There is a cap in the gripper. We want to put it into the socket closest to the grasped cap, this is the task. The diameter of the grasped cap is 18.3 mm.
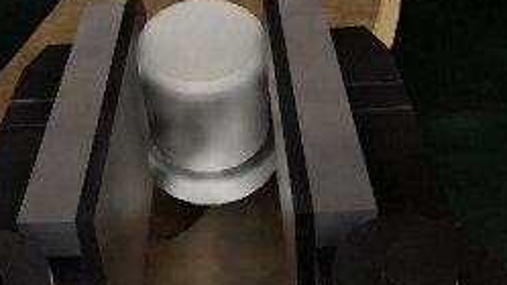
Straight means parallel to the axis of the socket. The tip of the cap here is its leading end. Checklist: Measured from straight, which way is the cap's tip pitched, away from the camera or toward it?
The tip is pitched 3° away from the camera.
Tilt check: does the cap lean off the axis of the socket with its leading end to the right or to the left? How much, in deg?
right, 1°
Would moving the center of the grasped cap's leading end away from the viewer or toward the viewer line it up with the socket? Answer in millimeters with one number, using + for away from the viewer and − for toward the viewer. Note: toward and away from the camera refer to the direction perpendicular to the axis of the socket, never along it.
-1.0
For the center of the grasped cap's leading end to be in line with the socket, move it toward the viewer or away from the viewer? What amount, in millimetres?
toward, 1.0 mm
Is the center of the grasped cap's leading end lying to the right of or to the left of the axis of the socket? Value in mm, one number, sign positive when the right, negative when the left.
+9.5
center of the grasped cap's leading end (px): (211, 143)
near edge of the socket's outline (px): (146, 245)
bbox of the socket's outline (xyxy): [67, 120, 217, 245]
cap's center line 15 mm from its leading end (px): (203, 62)
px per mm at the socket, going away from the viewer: 6.2
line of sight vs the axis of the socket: 39°
